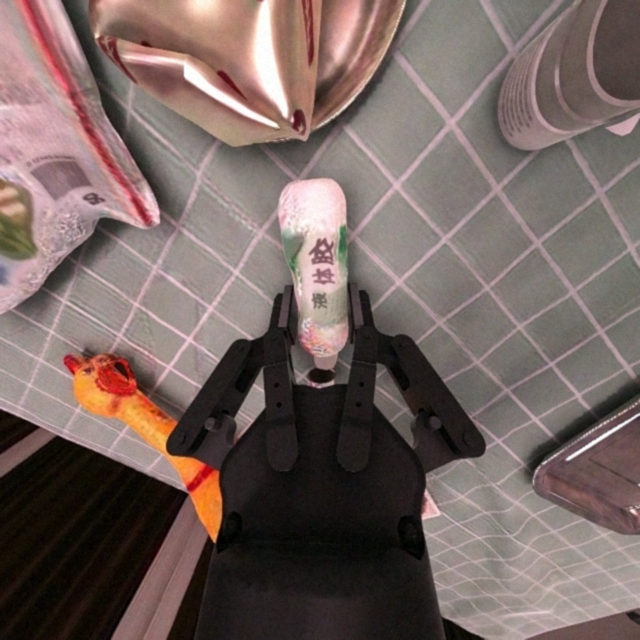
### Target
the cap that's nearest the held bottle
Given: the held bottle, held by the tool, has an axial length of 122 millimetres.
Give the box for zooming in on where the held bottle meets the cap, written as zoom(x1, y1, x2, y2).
zoom(270, 270, 410, 410)
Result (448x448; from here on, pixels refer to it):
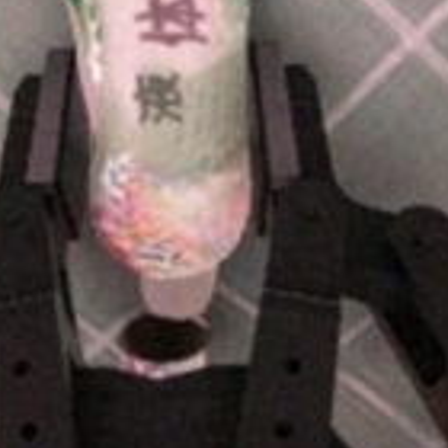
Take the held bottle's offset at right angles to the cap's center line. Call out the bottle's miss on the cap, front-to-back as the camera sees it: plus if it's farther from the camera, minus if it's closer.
+3 mm
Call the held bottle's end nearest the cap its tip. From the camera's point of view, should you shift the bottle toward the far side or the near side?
The near side
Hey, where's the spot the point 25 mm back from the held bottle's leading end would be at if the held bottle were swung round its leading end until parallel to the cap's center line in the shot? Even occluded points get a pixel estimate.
(179, 203)
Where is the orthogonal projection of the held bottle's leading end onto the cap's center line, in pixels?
(163, 302)
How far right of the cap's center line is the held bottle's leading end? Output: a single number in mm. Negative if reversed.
4
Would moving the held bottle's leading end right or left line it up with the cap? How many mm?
4 mm left
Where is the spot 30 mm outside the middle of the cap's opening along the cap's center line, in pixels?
(161, 228)
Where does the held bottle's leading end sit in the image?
(180, 295)
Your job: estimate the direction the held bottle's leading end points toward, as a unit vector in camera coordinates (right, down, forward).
[0.09, 0.89, 0.45]
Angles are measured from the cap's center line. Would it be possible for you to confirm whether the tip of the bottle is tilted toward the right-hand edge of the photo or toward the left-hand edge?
It is tilted toward the right-hand edge.
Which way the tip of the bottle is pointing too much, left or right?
It points too much to the right.
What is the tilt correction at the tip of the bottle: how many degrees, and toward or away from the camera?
3.6° toward the camera
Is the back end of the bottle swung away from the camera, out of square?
No
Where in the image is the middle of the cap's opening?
(164, 335)
